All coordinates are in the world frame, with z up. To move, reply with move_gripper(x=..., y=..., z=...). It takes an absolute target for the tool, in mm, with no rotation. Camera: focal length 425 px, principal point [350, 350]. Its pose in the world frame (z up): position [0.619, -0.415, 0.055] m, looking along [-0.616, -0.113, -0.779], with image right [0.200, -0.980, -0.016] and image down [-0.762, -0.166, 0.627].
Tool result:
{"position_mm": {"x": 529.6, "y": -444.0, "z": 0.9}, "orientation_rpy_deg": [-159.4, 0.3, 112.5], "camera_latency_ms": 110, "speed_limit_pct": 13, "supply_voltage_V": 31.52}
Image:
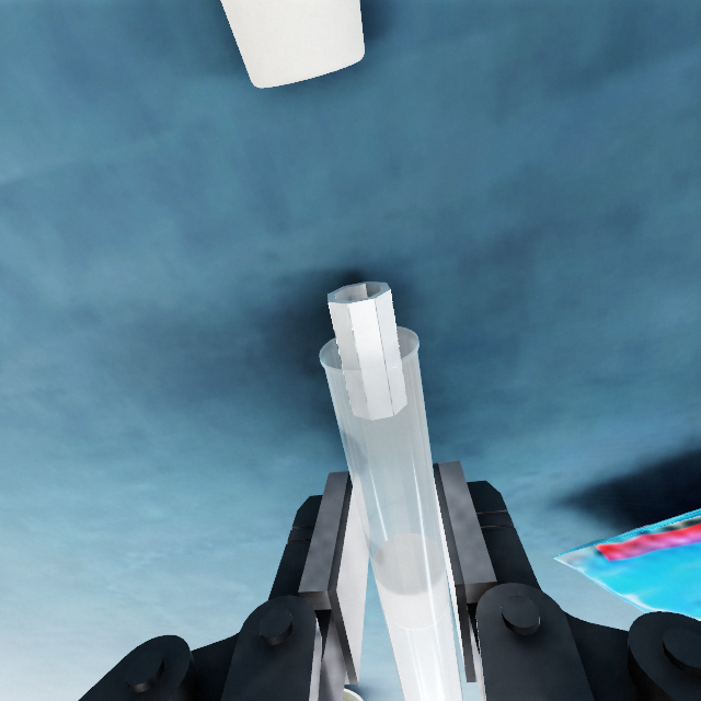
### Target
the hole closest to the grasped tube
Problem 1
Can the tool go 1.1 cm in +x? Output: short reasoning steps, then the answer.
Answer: Now at {"x": 529.6, "y": -444.0, "z": 0.9}
Move by {"x": 11.0, "y": 0.0, "z": 0.0}
x: 529.6 + 11.0 = 540.6
y: -444.0 + 0.0 = -444.0
z: 0.9 + 0.0 = 0.9
Final answer: move_gripper(x=540.6, y=-444.0, z=0.9)
